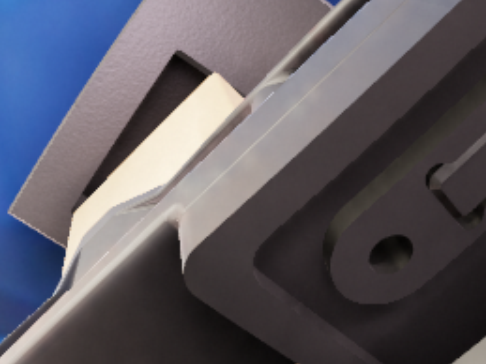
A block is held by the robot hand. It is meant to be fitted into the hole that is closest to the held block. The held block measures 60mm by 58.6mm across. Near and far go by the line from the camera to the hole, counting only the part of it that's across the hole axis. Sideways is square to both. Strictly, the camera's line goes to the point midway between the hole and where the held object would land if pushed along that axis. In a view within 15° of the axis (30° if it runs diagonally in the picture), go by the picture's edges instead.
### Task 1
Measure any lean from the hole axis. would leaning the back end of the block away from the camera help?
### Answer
no

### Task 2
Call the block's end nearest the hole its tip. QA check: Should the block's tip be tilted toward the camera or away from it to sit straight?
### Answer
The tip should be tilted 11° away from the camera.

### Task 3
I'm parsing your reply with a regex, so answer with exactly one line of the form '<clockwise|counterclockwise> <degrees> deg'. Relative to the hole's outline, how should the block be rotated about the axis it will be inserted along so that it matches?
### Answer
counterclockwise 9 deg

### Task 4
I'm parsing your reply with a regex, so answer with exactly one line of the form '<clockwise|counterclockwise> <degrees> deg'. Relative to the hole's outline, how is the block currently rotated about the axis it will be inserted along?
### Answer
clockwise 9 deg

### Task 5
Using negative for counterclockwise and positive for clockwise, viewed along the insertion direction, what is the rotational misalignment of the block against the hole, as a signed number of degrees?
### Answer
+9°

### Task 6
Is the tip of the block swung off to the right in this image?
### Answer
Yes.

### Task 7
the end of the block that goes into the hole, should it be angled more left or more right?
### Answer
left

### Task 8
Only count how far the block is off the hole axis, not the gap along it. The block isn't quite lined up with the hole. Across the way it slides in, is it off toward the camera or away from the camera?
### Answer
away

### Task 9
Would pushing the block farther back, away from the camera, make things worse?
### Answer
Yes
